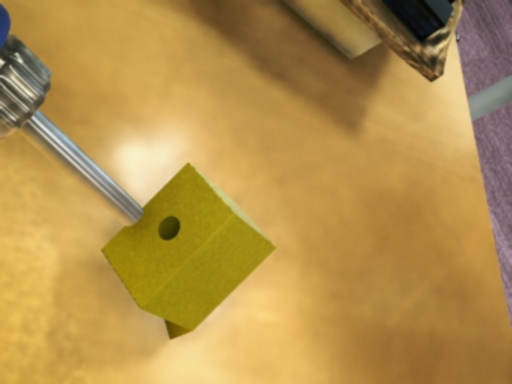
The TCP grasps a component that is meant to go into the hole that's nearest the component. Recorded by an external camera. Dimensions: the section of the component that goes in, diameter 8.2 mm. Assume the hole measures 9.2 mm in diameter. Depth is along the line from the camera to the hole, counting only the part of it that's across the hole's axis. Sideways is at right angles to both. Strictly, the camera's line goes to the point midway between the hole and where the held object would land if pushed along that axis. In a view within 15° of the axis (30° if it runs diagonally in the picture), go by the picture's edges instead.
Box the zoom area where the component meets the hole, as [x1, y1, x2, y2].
[80, 120, 250, 290]
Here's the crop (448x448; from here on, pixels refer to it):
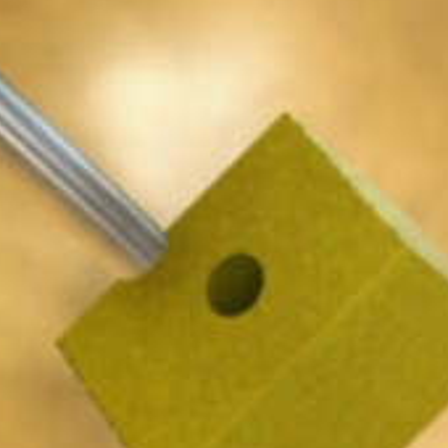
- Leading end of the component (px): (140, 253)
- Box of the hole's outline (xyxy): [206, 253, 264, 316]
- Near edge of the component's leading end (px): (157, 263)
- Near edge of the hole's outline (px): (257, 299)
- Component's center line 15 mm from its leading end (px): (60, 180)
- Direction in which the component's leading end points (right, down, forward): [0.47, 0.57, 0.67]
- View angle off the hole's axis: 39 degrees
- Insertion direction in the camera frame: [0.42, 0.39, 0.82]
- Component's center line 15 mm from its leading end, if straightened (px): (62, 205)
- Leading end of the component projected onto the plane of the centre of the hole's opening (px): (256, 325)

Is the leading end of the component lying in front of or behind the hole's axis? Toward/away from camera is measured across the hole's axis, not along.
In front

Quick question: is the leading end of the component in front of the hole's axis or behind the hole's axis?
In front

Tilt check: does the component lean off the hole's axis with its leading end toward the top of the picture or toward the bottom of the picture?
Down

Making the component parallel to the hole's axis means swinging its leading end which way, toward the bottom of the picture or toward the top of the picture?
Up

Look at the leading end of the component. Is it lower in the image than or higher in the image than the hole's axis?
Lower

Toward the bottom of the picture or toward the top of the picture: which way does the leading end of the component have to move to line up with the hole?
Up

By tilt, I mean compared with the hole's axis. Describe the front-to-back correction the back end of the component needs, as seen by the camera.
Leaning toward the camera
